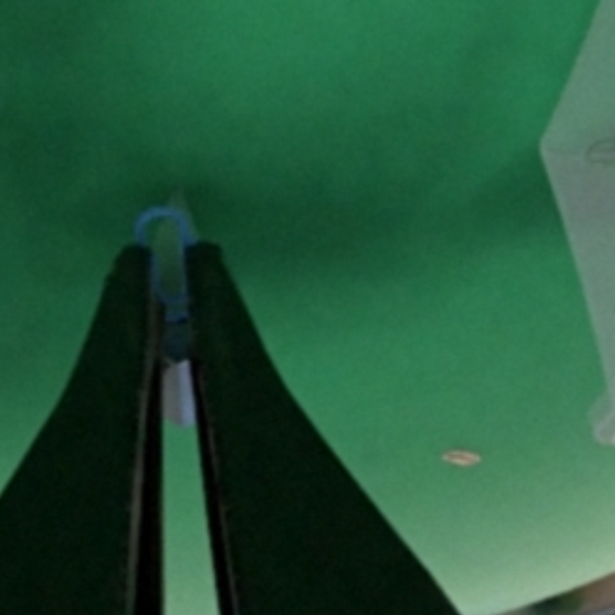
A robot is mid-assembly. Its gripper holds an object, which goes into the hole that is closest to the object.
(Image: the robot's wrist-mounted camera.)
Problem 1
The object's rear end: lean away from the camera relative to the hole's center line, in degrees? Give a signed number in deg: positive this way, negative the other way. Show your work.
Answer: Leading end at (173, 319)
20 mm back along its center line: (167, 246)
If it were straight, that would be at (168, 249)
The difference has a component of 3.8 px away from the camera
At about 5.55 px/mm, that's 3.8 / 5.55 = 0.7 mm
Its rear end leans asin(0.7 / 20) = 2° that way, so its leading end points toward the camera
Final answer: +2
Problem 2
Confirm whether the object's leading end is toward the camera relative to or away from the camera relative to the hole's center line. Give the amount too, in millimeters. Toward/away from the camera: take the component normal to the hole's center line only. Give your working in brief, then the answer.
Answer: Leading end at (173, 319), hole at (178, 318)
Gap along the axis ≈ 2.9 mm
Pushed straight in, it lands at (174, 327)
Its miss has a component of 9.1 px toward the camera
Scale that way ≈ 4.99 px/mm
Offset = 9.1 / 4.99 = 1.8 mm
Final answer: toward, 1.8 mm
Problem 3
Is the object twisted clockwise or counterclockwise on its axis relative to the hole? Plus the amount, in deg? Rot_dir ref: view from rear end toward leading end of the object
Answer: counterclockwise, 1°
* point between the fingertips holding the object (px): (169, 267)
